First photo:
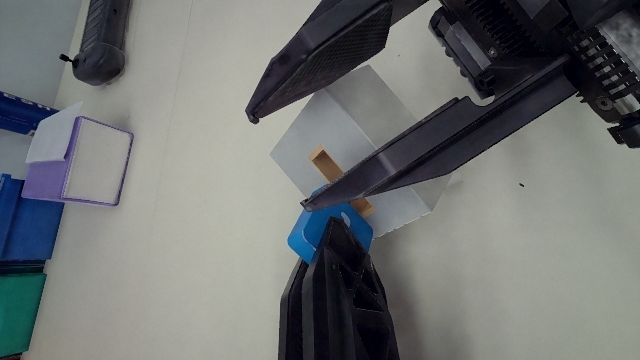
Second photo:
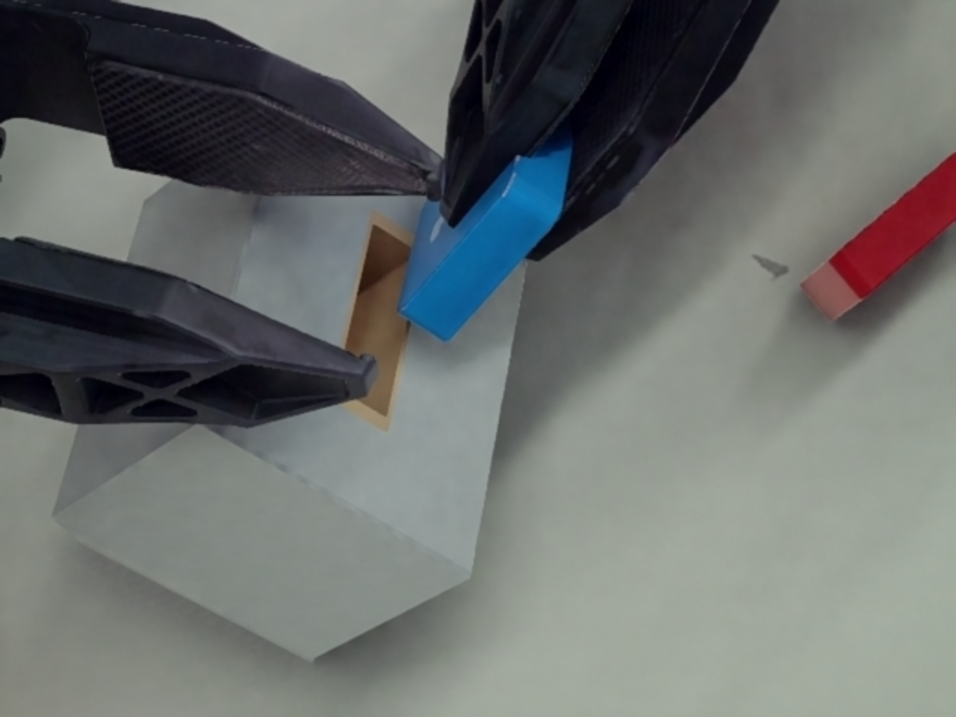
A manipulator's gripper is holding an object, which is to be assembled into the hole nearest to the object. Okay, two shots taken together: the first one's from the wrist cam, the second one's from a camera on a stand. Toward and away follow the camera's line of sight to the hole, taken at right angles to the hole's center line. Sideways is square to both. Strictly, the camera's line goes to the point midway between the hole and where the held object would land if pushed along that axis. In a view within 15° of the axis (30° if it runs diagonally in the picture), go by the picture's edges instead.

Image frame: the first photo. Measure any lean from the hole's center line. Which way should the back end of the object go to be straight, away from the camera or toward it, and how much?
Away from the camera, 5 degrees.
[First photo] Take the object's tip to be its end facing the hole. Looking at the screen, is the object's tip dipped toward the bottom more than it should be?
No
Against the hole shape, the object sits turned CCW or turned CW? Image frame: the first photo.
CW
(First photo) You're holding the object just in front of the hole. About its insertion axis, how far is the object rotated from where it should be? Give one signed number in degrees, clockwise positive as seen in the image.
+9°
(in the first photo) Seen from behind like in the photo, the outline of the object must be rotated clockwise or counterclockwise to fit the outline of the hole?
counterclockwise
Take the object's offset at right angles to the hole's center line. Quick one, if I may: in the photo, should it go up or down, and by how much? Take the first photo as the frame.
Up, 9.6 mm
